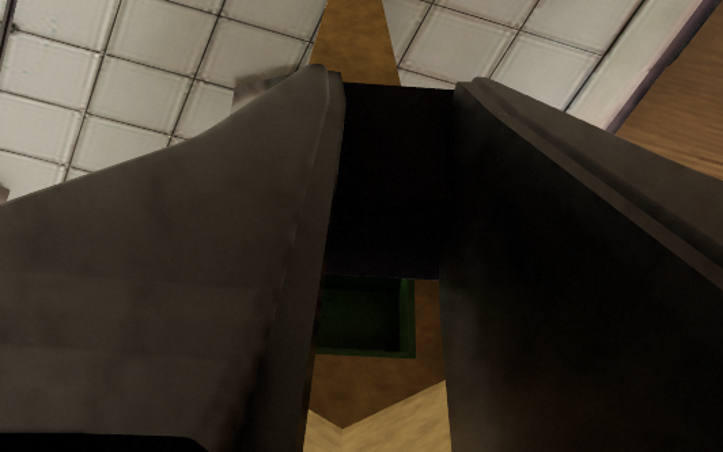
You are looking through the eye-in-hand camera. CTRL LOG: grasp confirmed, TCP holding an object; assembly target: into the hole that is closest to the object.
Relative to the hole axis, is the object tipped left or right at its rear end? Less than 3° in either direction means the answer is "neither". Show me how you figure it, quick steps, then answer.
Leading end at (379,223)
10 mm back along its center line: (392,145)
If it were straight, that would be at (392,142)
The difference has a component of 1.1 px right
At about 13.19 px/mm, that's 1.1 / 13.19 = 0.1 mm
Its rear end leans asin(0.1 / 10) = 1° that way, so its leading end points left
=> neither
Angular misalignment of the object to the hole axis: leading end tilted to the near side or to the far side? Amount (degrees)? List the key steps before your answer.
Leading end at (379,223)
10 mm back along its center line: (392,145)
If it were straight, that would be at (392,142)
The difference has a component of 3.4 px to the near side
At about 9.85 px/mm, that's 3.4 / 9.85 = 0.3 mm
Its rear end leans asin(0.3 / 10) = 2° that way, so its leading end points to the far side
=> far side, 2°
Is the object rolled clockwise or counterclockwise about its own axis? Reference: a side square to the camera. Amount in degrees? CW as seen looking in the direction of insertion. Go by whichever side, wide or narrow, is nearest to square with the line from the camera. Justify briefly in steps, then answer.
Across its leading end, its midline runs from (313,219) to (445,227)
Square to the camera, that would run from (314,212) to (445,235)
So it's rolled about 8° counterclockwise
=> counterclockwise, 8°
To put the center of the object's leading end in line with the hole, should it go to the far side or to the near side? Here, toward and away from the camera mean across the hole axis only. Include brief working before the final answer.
Leading end at (379,223), hole at (346,297)
Gap along the axis ≈ 17.5 mm
Pushed straight in, it lands at (361,342)
Its miss has a component of 42.5 px to the near side
Scale that way ≈ 9.25 px/mm
Offset = 42.5 / 9.25 = 4.6 mm
=> far side
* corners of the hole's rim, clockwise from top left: (288,246), (406,253), (408,352), (281,345)
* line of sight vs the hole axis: 35°
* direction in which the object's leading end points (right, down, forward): [-0.11, 0.71, 0.69]
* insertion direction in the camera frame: [-0.11, 0.74, 0.67]
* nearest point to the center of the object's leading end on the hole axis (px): (362,177)
